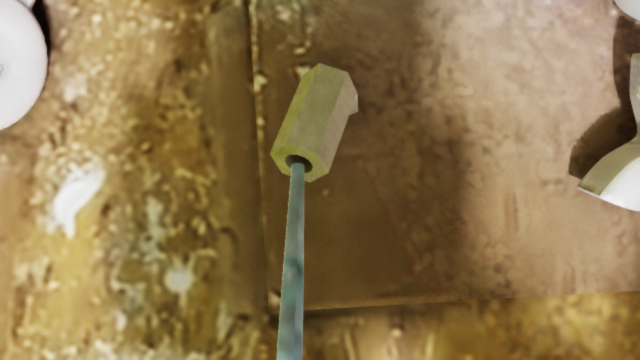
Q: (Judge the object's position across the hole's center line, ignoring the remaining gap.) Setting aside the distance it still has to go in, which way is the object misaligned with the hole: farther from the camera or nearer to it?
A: Nearer

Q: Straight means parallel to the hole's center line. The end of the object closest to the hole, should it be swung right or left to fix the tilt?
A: It should be swung right.

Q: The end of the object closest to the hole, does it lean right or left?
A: It leans left.
